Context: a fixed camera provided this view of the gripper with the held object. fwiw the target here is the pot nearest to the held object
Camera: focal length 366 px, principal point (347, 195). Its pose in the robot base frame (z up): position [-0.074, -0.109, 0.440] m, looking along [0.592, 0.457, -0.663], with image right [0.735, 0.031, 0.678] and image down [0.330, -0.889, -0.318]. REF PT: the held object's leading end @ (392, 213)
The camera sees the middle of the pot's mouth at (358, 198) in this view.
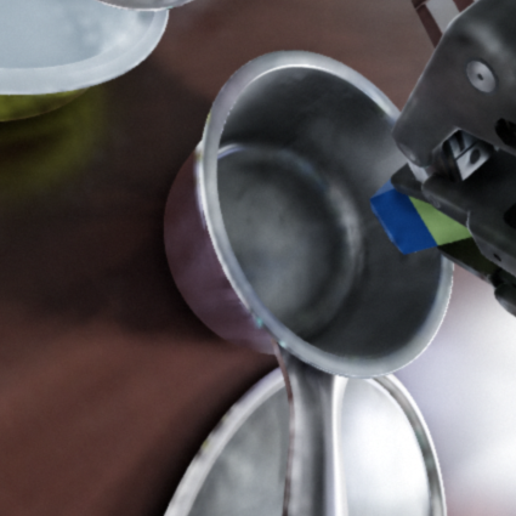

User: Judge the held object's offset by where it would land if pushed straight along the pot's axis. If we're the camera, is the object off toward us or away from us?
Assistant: away from us
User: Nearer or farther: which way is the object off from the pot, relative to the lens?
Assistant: Farther
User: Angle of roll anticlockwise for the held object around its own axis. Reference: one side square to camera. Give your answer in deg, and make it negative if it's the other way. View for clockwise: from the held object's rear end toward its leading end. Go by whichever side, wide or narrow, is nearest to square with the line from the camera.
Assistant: 18.3
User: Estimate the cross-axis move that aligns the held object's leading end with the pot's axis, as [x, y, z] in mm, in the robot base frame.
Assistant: [-22.4, 1.6, 0.0]
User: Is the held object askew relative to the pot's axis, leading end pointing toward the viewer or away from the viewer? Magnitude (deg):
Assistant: Toward, 0.8°
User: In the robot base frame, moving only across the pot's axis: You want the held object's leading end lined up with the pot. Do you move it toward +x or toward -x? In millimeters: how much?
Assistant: -x, 22.4 mm
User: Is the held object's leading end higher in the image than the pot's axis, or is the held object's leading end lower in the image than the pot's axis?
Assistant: Lower
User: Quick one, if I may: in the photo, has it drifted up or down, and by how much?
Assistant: Down, 13.6 mm
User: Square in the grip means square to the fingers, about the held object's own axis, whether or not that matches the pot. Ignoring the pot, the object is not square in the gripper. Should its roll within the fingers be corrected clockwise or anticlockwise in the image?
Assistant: Anticlockwise
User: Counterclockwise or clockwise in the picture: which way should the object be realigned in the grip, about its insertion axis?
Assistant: counterclockwise
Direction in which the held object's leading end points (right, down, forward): [-0.69, 0.32, 0.65]
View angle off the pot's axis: 49.9°
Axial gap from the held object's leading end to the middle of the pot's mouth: 2.3 mm
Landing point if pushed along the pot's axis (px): (389, 215)
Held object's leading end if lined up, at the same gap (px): (361, 196)
